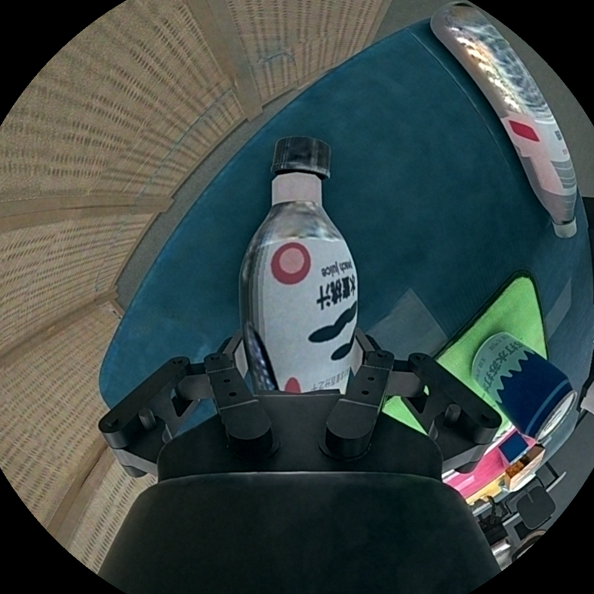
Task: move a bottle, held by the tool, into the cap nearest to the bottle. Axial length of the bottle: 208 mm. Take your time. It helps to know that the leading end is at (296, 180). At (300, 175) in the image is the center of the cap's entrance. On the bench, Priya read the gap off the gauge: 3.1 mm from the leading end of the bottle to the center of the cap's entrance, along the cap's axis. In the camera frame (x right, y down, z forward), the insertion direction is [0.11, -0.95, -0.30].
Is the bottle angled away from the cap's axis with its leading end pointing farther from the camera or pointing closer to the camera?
Farther

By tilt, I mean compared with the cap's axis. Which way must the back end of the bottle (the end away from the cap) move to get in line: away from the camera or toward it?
Away from the camera

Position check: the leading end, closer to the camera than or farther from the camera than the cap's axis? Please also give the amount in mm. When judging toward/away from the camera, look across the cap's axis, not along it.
Hard to tell from this view: somewhere between 8.0 mm closer and 5.0 mm farther. A closer look or another angle would help.

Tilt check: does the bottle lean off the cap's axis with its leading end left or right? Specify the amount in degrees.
7 deg left
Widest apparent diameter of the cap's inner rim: 52 px
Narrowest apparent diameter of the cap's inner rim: 10 px
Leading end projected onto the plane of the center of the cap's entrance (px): (297, 175)
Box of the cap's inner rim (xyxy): [274, 168, 325, 180]
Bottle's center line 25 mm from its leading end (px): (297, 222)
